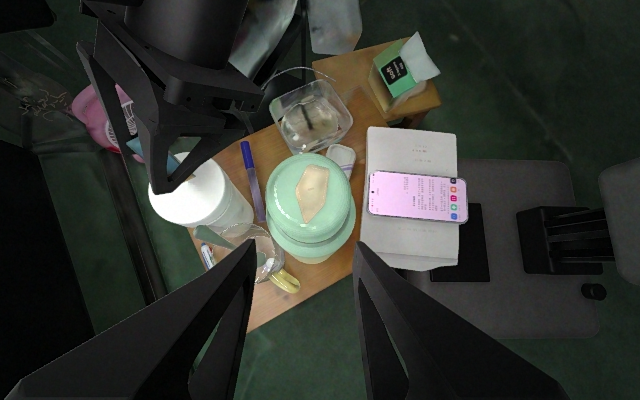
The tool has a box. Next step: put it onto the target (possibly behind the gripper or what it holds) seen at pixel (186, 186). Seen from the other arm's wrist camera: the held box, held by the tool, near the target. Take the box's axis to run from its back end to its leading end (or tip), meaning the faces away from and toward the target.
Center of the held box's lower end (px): (170, 165)
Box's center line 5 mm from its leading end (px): (167, 163)
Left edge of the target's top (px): (148, 186)
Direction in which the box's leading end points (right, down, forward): [-0.04, 0.19, 0.98]
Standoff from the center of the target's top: 32 mm
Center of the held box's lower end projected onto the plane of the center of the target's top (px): (186, 176)
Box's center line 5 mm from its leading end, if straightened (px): (167, 163)
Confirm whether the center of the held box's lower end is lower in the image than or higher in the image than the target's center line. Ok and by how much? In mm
9 mm higher
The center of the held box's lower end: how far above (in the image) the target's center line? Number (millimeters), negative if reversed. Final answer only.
9
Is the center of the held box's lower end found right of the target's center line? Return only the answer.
No
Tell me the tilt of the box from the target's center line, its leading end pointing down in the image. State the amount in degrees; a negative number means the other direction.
-2
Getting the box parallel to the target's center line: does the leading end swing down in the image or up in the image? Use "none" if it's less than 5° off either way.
none
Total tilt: 2°
